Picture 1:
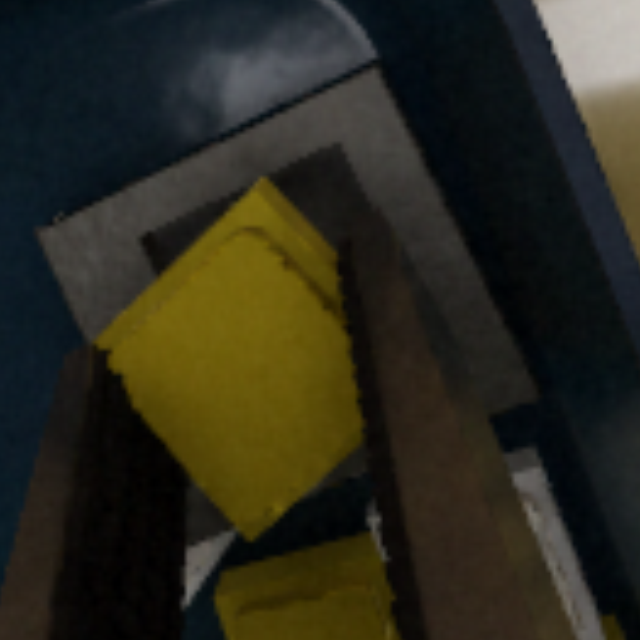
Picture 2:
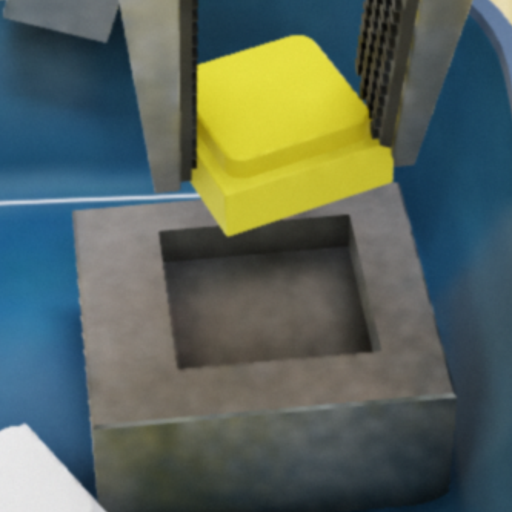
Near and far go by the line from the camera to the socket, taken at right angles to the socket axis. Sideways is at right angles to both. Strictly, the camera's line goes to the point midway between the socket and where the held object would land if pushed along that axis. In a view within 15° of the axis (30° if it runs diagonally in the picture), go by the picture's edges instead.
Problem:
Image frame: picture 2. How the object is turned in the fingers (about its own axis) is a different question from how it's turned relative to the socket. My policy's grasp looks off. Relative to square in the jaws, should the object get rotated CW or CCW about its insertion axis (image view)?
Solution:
CW
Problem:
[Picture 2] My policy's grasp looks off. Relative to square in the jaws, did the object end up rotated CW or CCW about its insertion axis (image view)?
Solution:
CCW
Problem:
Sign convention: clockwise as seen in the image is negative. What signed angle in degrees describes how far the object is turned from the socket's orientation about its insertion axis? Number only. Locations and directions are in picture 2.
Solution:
18
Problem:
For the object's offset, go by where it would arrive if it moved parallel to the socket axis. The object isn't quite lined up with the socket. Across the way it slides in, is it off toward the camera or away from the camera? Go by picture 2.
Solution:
away
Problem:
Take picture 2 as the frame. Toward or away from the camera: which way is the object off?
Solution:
Away from the camera
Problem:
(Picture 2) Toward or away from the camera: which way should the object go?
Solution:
Toward the camera
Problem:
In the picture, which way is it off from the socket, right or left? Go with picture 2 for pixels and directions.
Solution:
right
